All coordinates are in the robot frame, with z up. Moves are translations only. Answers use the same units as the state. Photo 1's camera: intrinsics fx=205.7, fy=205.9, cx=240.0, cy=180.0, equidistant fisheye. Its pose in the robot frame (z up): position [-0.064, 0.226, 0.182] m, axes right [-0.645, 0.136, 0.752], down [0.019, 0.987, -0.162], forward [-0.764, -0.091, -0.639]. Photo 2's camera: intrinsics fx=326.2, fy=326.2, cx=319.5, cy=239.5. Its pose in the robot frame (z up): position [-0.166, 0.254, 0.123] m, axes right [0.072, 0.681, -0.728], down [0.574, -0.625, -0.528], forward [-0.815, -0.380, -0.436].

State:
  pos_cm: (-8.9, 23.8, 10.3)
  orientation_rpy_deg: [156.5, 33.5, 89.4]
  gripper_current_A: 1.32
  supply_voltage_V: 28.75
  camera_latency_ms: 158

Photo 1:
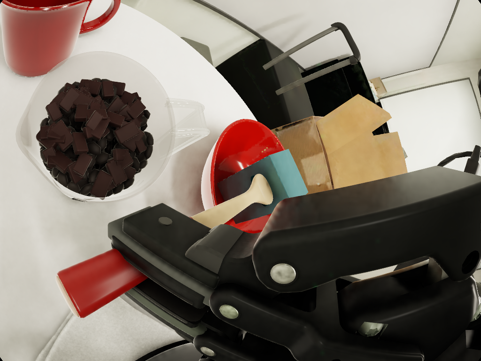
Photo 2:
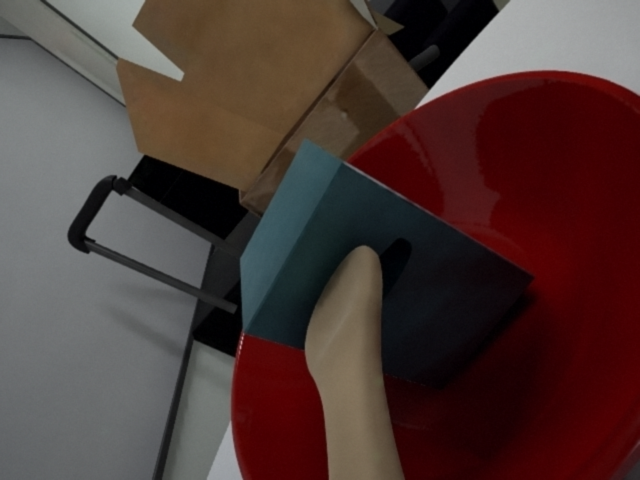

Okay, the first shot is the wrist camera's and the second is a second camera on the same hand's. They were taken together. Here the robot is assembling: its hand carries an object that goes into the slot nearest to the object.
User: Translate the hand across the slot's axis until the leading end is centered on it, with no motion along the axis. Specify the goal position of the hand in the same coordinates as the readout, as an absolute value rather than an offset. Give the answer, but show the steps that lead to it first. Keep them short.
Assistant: Now at (-8.9, 23.8, 10.3)
Move by (-0.1, 0.3, -1.2)
x: -8.9 - 0.1 = -9.0
y: 23.8 + 0.3 = 24.1
z: 10.3 - 1.2 = 9.1
Answer: (-9.0, 24.1, 9.1)
